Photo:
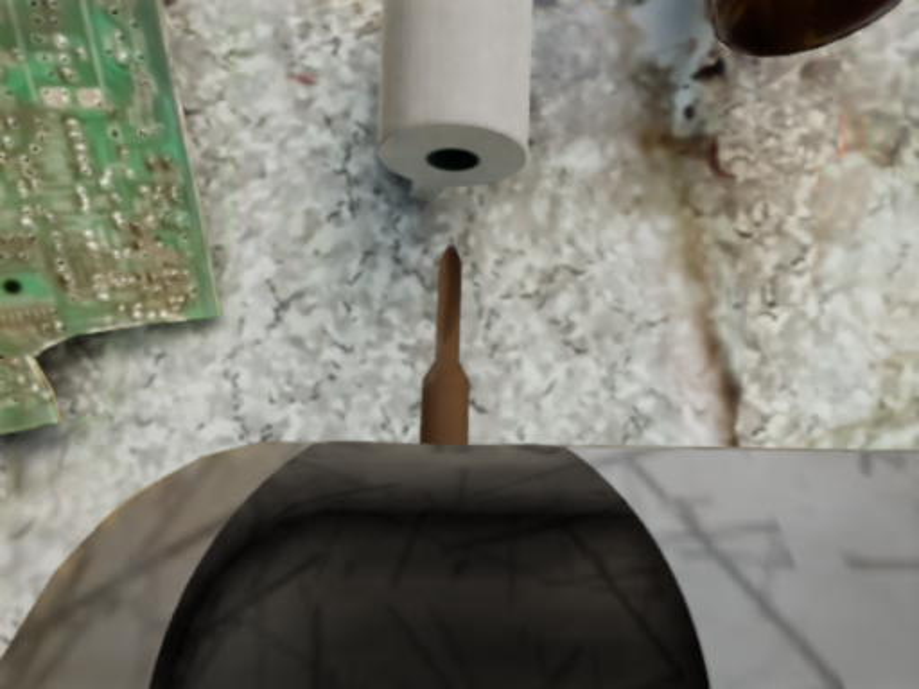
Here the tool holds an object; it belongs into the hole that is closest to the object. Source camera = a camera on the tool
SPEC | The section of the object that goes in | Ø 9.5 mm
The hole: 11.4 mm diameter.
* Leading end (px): (451, 234)
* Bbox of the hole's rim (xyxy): [428, 149, 477, 170]
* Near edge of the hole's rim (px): (453, 149)
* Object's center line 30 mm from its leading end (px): (446, 371)
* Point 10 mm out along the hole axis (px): (451, 203)
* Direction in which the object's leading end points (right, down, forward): [0.03, -0.98, 0.21]

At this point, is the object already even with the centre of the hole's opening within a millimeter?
No
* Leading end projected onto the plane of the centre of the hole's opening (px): (454, 148)
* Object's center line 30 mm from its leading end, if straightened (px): (447, 372)

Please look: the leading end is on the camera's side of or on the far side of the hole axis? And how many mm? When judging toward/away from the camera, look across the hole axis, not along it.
Camera's side, 6.0 mm

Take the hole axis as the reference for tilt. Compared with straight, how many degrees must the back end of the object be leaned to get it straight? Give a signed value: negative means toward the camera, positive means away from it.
+12°

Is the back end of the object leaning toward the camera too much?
Yes
